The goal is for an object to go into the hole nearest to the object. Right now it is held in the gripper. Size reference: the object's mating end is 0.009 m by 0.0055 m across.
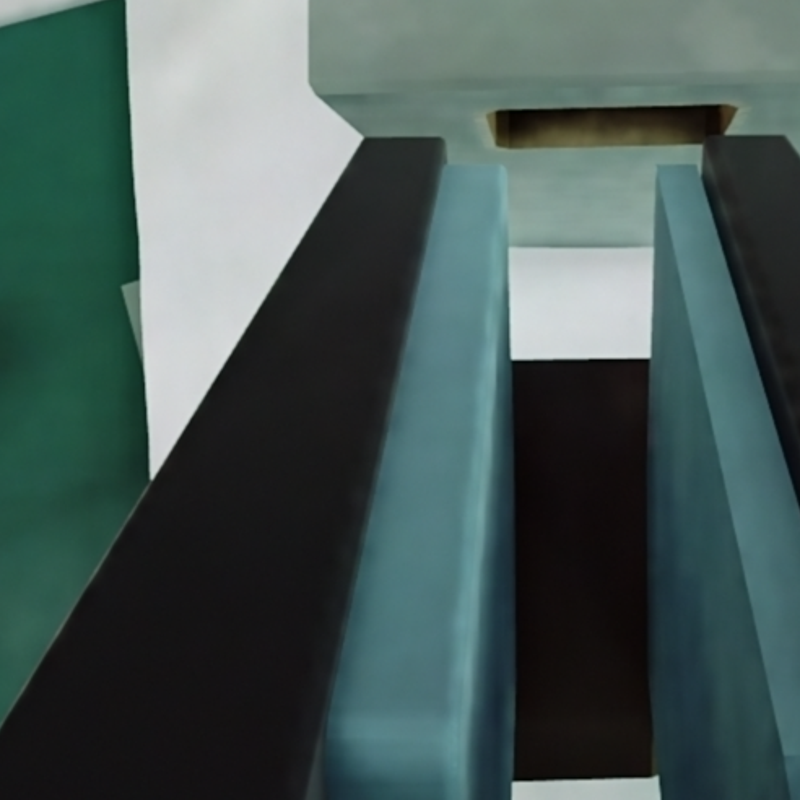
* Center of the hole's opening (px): (609, 128)
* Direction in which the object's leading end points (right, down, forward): [-0.01, -1.00, 0.04]
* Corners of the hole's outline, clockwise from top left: (472, 110), (740, 103), (729, 144), (497, 149)

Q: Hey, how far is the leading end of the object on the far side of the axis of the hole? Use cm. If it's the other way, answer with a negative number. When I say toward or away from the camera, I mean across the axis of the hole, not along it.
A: -0.05

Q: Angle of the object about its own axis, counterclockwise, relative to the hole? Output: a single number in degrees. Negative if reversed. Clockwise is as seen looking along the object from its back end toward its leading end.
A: -7

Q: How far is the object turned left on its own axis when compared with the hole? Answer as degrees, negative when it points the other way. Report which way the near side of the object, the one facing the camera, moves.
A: -7
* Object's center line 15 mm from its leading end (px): (579, 623)

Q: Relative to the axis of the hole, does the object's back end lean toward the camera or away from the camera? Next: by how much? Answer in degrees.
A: 1° away

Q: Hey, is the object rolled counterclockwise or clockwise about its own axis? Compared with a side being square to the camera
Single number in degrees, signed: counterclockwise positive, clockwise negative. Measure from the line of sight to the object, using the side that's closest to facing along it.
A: -3
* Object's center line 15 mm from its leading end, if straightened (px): (578, 625)
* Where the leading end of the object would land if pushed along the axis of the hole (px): (574, 127)
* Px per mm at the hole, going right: 17.3
